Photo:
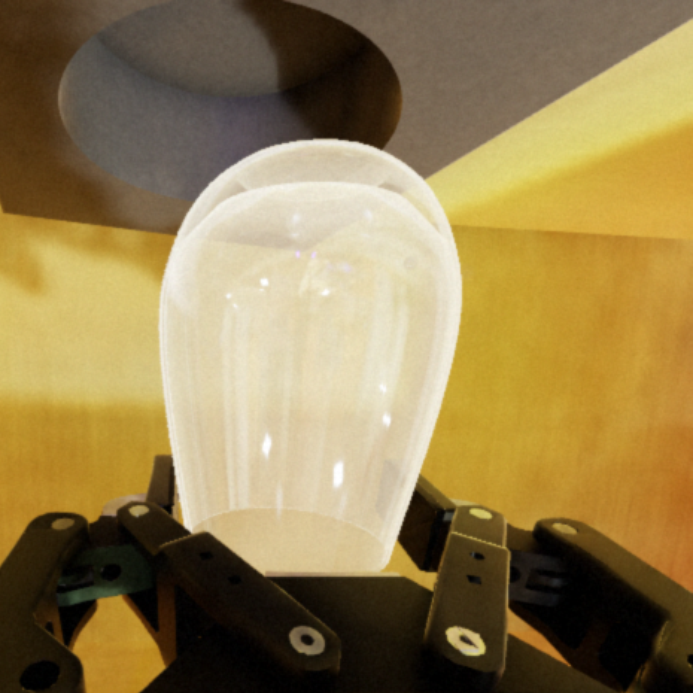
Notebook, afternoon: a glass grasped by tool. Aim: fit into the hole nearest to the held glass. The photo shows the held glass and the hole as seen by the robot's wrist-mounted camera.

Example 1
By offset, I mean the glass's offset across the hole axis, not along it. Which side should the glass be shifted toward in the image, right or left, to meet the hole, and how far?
Left, 23.3 mm

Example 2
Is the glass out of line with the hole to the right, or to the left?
right

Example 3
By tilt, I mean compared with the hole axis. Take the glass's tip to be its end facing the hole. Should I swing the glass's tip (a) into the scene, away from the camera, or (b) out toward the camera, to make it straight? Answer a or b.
a
